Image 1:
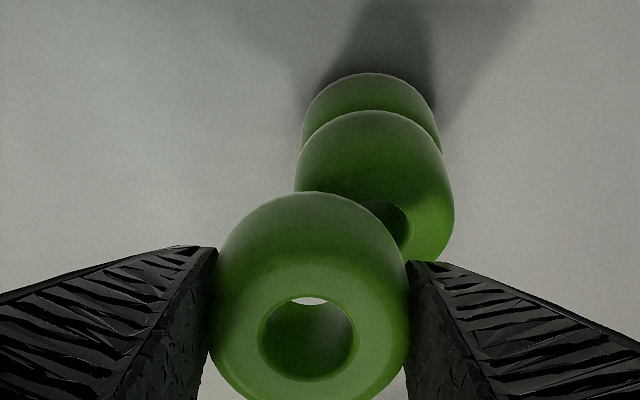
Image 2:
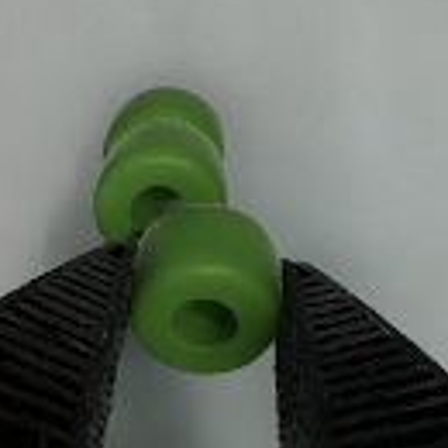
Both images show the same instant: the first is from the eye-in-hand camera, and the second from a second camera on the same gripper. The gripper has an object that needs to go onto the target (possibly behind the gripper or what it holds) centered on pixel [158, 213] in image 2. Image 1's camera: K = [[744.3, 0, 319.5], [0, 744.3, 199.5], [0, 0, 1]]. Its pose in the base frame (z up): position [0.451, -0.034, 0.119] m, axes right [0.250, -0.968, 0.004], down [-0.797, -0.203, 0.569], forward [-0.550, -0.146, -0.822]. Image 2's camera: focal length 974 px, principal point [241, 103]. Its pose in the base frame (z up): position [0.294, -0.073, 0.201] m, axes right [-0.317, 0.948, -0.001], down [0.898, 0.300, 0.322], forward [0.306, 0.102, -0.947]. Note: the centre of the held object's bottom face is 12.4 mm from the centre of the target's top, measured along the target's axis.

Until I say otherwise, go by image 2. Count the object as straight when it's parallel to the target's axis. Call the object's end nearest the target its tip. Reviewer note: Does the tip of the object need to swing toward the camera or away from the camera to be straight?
The tip needs to swing 13° away from the camera.
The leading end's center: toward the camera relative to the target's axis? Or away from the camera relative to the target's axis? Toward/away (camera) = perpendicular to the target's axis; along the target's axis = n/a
Away
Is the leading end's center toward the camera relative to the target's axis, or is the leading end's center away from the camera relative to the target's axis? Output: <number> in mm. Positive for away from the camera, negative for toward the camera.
1
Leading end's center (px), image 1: [310, 269]
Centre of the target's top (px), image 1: [374, 231]
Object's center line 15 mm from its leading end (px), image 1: [308, 322]
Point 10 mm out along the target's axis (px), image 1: [378, 269]
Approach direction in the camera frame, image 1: [0.00, -0.57, 0.82]
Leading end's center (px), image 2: [208, 254]
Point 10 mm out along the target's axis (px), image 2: [154, 235]
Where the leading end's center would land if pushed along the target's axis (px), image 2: [210, 226]
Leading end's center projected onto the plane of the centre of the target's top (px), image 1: [310, 221]
